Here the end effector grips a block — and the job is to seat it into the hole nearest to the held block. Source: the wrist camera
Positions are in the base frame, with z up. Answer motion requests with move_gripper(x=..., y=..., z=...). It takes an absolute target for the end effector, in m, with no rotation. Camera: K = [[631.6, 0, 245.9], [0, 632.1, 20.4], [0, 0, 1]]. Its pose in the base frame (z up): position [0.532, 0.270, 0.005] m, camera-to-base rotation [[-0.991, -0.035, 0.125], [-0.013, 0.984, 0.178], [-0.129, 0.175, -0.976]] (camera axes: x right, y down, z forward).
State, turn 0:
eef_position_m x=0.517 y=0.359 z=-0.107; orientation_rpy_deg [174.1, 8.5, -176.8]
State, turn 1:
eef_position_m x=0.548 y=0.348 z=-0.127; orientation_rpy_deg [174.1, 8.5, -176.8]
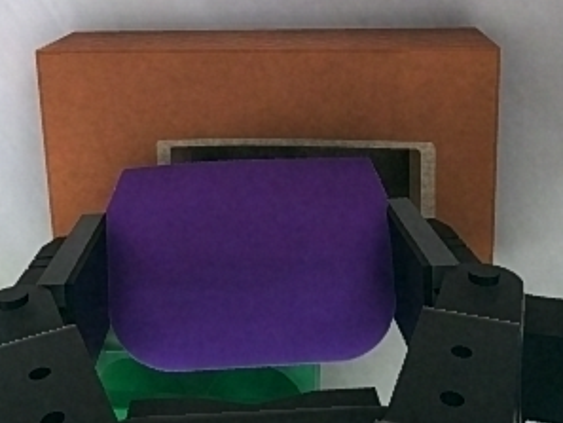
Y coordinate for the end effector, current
0.348
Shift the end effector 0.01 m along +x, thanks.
move_gripper(x=0.558, y=0.348, z=-0.127)
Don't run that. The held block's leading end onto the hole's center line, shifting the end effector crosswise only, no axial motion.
move_gripper(x=0.537, y=0.347, z=-0.127)
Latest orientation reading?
[174.1, 8.5, -176.8]
